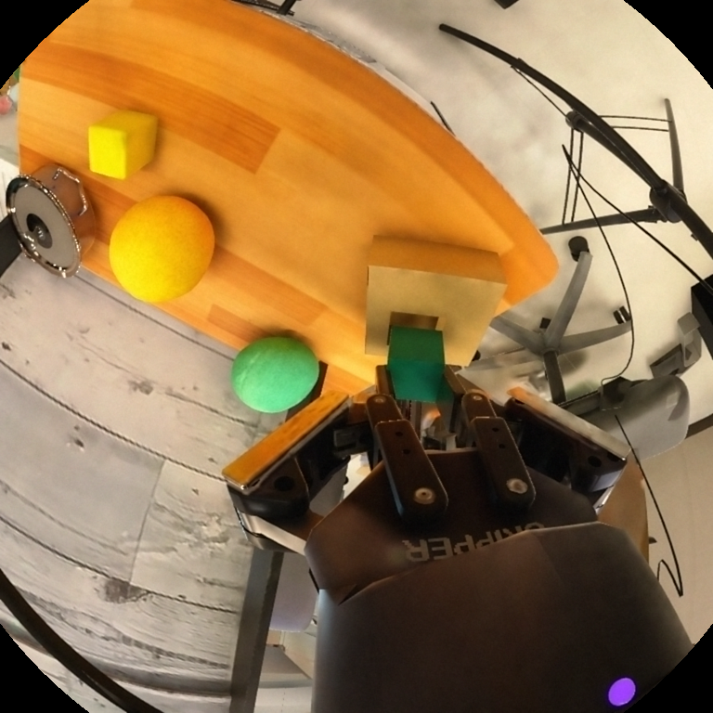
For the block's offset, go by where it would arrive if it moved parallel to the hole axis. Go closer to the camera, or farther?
Closer.

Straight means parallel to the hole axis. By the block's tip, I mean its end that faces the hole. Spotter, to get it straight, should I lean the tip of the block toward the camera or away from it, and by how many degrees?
Toward the camera, 14.7°

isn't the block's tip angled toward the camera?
no

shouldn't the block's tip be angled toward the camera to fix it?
yes

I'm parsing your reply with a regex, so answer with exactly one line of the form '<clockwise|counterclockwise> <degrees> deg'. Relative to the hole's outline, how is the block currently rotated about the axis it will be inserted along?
counterclockwise 2.8 deg

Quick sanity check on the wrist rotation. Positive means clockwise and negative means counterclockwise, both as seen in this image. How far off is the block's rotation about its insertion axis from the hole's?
-2.8°

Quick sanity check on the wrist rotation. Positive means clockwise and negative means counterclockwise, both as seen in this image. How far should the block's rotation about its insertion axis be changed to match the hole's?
2.8°
